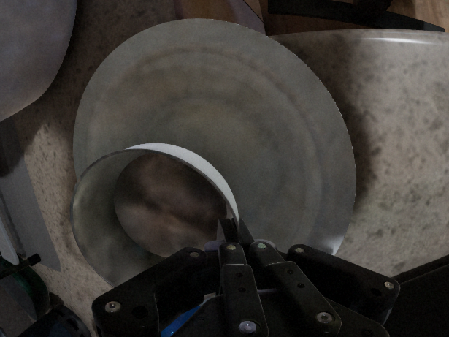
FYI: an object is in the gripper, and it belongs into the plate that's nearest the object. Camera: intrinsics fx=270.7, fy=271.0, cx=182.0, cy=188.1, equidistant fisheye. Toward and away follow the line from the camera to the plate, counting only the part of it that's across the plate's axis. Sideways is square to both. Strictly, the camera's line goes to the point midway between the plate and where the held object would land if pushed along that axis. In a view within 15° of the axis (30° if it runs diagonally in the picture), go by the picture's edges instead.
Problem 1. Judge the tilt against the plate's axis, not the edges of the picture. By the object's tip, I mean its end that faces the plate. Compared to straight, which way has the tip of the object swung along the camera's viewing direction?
Away from the camera
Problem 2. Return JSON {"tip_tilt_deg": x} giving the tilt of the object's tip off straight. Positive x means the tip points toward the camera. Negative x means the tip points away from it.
{"tip_tilt_deg": -9.7}
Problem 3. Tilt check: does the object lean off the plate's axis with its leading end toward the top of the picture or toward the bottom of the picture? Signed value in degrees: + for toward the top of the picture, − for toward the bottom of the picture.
8.4
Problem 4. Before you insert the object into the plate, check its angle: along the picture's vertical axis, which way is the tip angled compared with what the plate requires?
Up
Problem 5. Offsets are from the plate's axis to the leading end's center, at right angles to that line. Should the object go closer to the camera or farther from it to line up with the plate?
Closer
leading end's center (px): (167, 209)
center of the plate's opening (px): (184, 187)
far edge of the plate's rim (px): (116, 243)
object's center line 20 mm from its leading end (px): (158, 222)
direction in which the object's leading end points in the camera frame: [0.24, -0.37, 0.90]
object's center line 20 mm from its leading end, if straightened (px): (152, 221)
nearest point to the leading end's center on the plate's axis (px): (176, 193)
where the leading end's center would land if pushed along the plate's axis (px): (174, 203)
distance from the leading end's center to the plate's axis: 16.1 mm
